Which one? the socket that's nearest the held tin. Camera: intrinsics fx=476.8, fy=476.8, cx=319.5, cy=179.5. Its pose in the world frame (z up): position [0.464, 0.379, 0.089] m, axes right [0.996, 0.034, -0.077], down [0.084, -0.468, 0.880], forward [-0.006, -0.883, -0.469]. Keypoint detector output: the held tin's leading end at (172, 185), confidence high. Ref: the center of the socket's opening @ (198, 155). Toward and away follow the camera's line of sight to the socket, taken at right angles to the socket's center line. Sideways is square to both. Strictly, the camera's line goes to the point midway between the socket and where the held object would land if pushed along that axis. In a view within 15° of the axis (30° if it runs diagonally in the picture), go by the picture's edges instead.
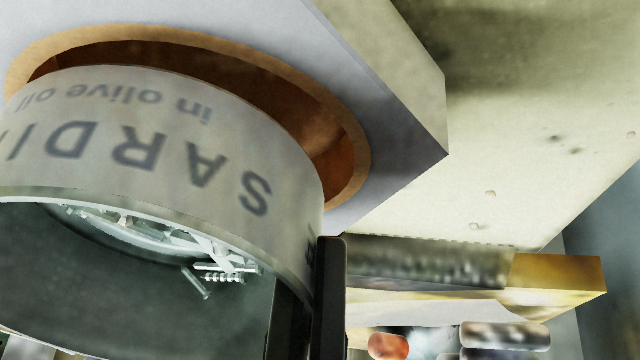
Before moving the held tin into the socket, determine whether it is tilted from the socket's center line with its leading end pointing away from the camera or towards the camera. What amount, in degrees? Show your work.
If it were straight, the held tin would be seen about 65° from end-on
It's seen about 56° from end-on
Its back end leans 65 - 56 = 9° towards the camera, so its leading end points away from the camera
So: Away, 9 degrees
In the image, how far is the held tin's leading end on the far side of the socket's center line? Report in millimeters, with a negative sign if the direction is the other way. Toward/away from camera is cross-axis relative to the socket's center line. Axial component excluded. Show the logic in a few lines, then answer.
Leading end at (172, 185), socket at (198, 155)
Gap along the axis ≈ 7.8 mm
Pushed straight in, it lands at (178, 160)
Its miss has a component of 9.6 px away from the camera
Scale that way ≈ 1.75 px/mm
Offset = 9.6 / 1.75 = 5.5 mm
So: 5.5
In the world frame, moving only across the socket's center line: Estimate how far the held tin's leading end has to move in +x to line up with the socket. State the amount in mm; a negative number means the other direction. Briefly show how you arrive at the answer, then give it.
Move right ≈ 4.8 mm, along [0.95, -0.31, 0.00]
Move away from the camera ≈ -5.5 mm, along [-0.31, -0.95, 0.00]
x: 4.8 × 0.95 + -5.5 × -0.31 = 6.3 mm
So: 6.3
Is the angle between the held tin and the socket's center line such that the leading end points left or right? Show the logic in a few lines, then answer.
Leading end at (172, 185)
30 mm back along its center line: (136, 289)
If it were straight, that would be at (143, 298)
The difference has a component of 8.6 px left
At about 4.54 px/mm, that's 8.6 / 4.54 = 1.9 mm
Its back end leans asin(1.9 / 30) = 4° that way, so its leading end points right
So: Right
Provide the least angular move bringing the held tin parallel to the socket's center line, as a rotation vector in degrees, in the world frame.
[11, 0, 0]
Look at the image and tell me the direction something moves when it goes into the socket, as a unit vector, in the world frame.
[0.00, 0.00, -1.00]
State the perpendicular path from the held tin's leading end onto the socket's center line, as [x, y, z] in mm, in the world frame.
[6.3, 3.7, 0.0]
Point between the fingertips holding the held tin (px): (315, 254)
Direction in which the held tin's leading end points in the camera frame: [0.08, -0.78, 0.62]
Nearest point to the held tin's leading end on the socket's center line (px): (192, 180)
